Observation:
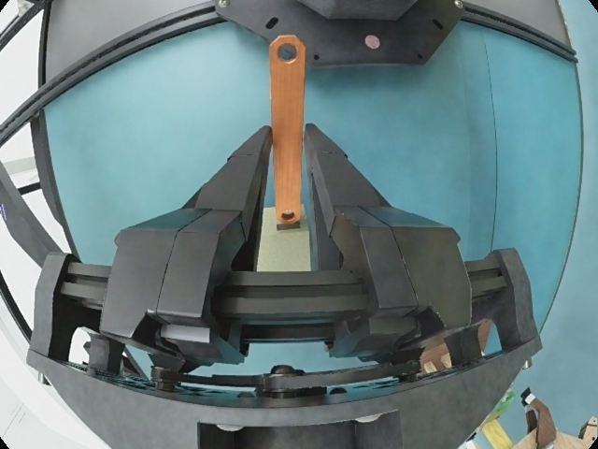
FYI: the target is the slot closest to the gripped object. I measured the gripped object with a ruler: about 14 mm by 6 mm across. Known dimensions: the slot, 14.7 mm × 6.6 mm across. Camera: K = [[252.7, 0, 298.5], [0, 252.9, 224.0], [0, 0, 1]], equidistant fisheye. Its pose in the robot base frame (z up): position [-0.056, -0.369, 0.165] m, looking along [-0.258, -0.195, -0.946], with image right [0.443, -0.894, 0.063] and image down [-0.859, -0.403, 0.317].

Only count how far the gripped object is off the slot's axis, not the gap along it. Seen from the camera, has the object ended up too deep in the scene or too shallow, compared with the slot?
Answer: Too deep
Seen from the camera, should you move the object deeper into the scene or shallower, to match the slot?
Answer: Shallower
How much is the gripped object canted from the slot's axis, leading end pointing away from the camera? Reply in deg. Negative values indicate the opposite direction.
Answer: 11
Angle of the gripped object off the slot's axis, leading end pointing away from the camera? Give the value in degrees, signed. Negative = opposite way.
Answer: 11
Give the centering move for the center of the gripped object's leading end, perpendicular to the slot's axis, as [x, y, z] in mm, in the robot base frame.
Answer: [-0.7, -0.4, 2.5]
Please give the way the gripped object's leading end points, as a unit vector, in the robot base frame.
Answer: [-0.78, -0.40, -0.49]
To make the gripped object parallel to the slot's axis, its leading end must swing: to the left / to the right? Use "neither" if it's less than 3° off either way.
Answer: Right
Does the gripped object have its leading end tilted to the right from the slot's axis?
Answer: No
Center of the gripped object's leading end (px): (288, 220)
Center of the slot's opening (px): (288, 226)
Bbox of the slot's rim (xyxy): [276, 221, 301, 230]
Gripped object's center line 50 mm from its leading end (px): (287, 149)
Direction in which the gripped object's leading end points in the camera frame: [-0.02, 0.67, 0.74]
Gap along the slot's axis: 2.4 mm
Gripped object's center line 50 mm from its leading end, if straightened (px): (280, 142)
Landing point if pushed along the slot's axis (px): (288, 223)
